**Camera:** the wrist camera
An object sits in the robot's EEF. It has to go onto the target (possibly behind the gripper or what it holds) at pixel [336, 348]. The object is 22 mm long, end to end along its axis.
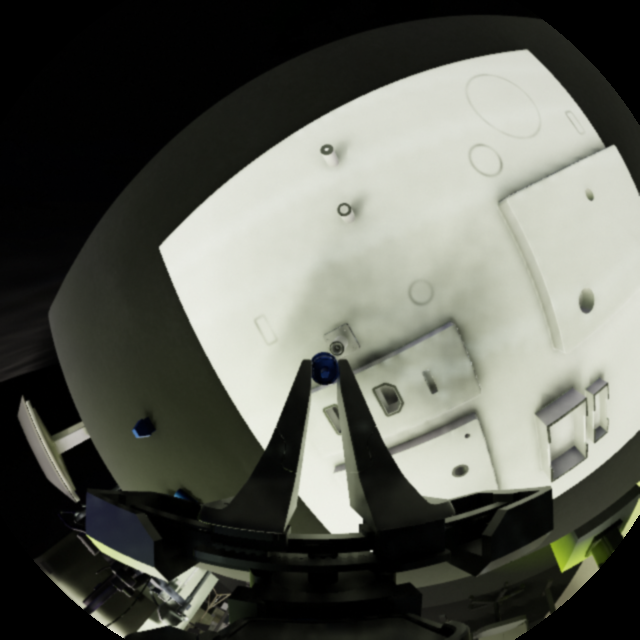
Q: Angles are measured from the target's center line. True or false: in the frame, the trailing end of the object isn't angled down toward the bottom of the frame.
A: True
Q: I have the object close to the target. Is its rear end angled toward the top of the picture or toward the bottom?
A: Top
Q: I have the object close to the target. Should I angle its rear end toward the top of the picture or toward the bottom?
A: Bottom
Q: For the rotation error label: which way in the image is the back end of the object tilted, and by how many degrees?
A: Right, 15°
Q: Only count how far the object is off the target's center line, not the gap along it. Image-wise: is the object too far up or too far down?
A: Too far down
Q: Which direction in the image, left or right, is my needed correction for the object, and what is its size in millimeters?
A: Right, 3.9 mm
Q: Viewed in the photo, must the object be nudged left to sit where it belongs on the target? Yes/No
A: No
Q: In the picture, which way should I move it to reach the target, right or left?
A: right
